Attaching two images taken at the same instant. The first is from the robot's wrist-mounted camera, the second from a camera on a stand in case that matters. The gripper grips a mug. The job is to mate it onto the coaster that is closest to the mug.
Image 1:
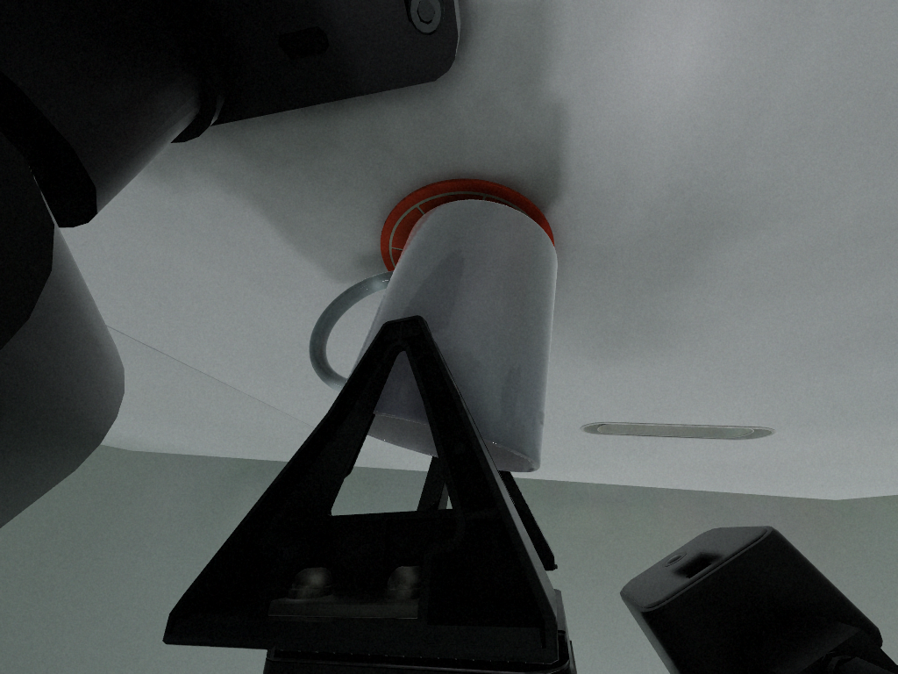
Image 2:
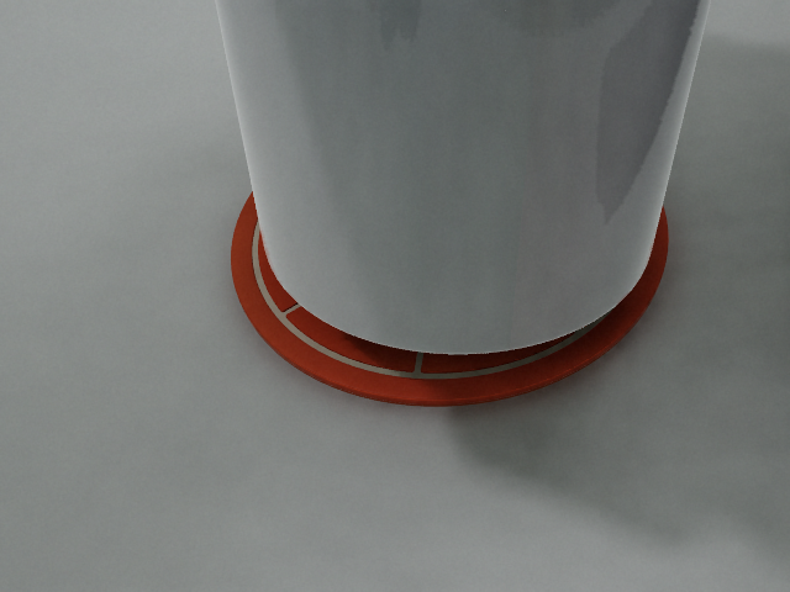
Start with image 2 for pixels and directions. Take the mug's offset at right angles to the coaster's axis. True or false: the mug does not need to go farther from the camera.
False
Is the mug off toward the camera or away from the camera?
toward the camera
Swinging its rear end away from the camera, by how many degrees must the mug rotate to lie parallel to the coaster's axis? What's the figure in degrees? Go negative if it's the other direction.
-8.2
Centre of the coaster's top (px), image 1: (465, 261)
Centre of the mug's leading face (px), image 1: (480, 261)
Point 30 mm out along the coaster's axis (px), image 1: (461, 302)
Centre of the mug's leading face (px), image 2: (454, 228)
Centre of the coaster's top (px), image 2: (442, 219)
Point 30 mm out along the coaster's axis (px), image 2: (433, 109)
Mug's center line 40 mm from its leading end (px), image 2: (457, 41)
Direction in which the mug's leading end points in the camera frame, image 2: [0.04, 0.76, 0.64]
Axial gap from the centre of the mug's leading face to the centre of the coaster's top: 10.0 mm
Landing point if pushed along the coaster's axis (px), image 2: (456, 261)
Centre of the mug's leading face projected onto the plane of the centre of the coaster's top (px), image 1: (481, 247)
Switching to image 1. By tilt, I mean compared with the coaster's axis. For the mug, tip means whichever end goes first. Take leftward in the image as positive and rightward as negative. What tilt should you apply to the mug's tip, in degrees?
8.6°
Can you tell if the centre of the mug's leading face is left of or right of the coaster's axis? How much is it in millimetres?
Right, 8.3 mm
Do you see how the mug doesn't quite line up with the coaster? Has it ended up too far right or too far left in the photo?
It's ended up too far right.
